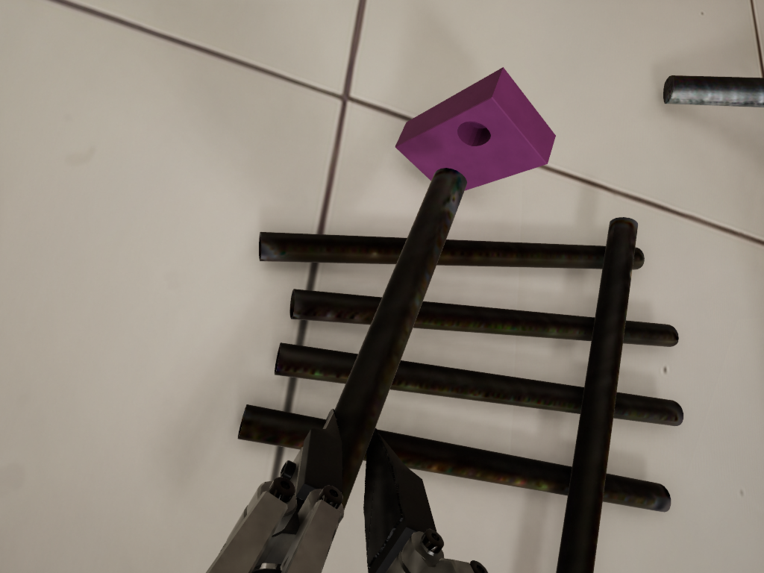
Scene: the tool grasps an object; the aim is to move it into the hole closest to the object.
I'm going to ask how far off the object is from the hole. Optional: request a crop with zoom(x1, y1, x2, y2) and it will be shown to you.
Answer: zoom(350, 100, 560, 310)
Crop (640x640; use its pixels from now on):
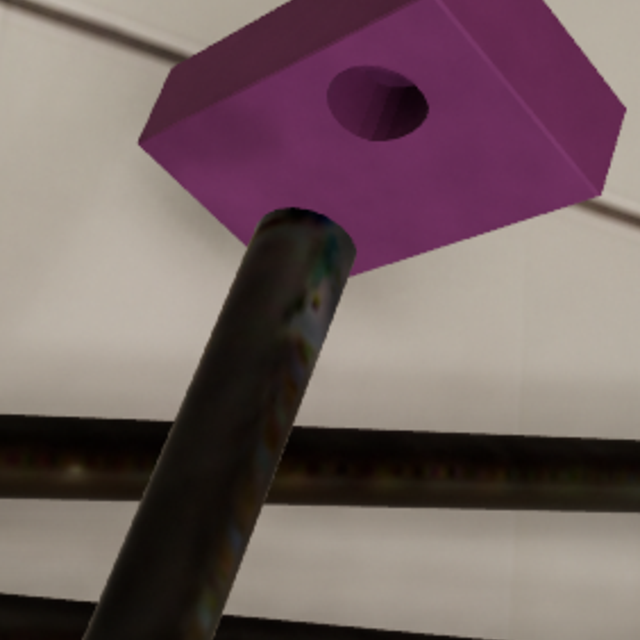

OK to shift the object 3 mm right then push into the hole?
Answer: Not yet. Swing the object's tail end 5 degrees away from the camera, pivoting on its leading end. Then make that move, and push it straight in.

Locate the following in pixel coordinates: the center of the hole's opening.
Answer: (377, 105)

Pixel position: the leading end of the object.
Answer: (305, 246)

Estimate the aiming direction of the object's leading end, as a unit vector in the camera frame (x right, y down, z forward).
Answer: [0.36, -0.83, 0.43]

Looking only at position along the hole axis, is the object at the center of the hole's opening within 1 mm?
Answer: No

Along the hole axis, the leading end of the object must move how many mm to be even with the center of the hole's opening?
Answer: 35 mm

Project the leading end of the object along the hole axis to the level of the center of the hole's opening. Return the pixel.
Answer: (362, 98)
